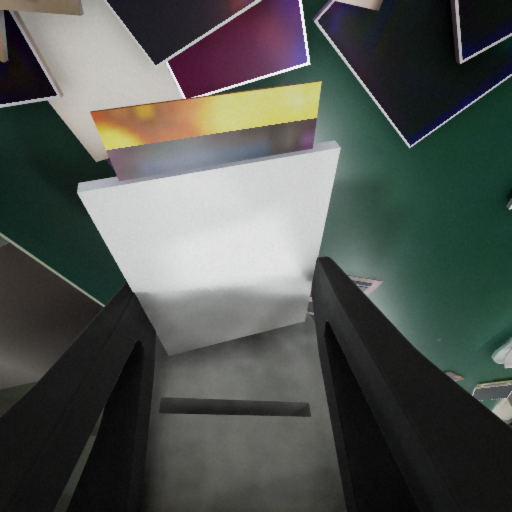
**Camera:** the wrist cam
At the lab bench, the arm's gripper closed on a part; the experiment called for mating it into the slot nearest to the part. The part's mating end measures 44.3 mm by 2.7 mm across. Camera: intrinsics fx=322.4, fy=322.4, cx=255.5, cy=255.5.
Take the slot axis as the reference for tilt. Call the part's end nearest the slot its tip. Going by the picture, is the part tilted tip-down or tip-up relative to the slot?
tip-up
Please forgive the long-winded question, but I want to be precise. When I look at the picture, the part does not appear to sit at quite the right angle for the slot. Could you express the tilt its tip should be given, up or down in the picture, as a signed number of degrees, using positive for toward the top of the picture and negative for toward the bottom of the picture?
-2°
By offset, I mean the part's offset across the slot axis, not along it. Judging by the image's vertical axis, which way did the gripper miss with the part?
Up
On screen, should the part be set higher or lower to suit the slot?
lower
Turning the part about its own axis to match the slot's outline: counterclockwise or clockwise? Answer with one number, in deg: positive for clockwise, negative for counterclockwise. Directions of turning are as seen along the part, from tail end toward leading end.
12
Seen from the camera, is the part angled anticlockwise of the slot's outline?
Yes
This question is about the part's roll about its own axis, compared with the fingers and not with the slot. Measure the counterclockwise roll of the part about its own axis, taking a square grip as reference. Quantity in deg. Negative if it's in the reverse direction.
11
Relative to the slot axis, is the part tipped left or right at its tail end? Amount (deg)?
18° left
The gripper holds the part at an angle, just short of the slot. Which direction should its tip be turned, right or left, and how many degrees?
Left, 18 degrees
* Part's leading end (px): (238, 334)
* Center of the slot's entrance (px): (239, 407)
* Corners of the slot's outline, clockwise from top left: (161, 397), (308, 402), (311, 416), (158, 413)
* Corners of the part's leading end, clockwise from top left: (169, 347), (300, 315), (303, 322), (170, 355)
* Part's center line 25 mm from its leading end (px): (233, 291)
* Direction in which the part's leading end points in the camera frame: [0.01, 0.64, 0.77]
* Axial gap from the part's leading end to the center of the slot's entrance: 7.0 mm
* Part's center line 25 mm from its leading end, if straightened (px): (262, 291)
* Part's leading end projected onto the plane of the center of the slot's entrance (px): (232, 344)
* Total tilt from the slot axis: 18°
